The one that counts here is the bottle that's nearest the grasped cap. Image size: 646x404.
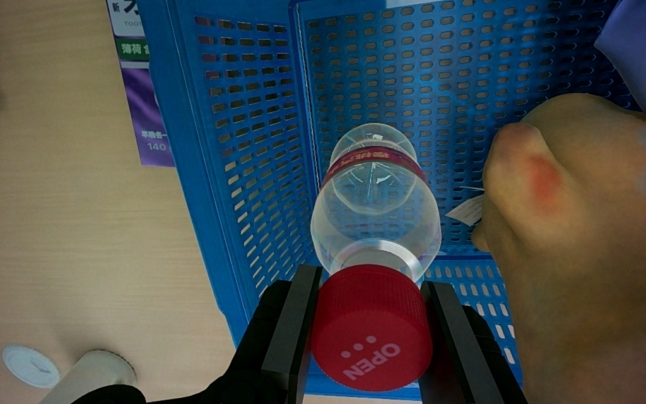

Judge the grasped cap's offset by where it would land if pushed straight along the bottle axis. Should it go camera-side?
No.

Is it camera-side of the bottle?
Yes.

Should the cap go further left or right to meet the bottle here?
right

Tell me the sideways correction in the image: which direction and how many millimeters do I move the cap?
Right, 1.9 mm
